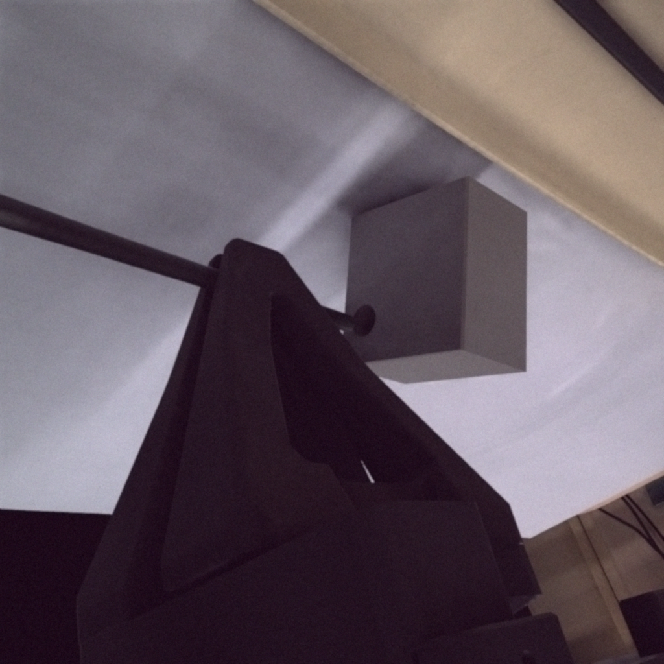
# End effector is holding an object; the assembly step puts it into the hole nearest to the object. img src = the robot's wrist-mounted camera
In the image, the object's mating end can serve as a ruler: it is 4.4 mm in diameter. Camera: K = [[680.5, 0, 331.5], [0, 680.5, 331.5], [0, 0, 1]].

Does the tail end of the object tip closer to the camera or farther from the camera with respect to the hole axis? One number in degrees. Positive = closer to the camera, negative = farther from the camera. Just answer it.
1
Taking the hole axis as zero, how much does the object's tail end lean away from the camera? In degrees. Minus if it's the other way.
-1
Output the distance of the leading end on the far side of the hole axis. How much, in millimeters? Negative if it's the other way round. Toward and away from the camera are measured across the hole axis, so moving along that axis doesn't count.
-1.6
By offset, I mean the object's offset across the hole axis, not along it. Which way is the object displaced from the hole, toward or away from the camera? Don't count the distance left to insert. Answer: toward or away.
toward
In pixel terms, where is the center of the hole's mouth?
(363, 320)
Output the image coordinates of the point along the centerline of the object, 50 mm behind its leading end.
(175, 267)
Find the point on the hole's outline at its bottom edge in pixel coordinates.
(358, 336)
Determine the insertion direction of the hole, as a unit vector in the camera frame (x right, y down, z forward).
[0.73, 0.22, 0.65]
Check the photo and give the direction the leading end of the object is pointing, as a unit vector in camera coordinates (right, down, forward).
[0.72, 0.22, 0.66]
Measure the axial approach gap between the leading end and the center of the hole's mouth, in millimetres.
5.4 mm
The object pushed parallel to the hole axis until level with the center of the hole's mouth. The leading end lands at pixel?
(365, 329)
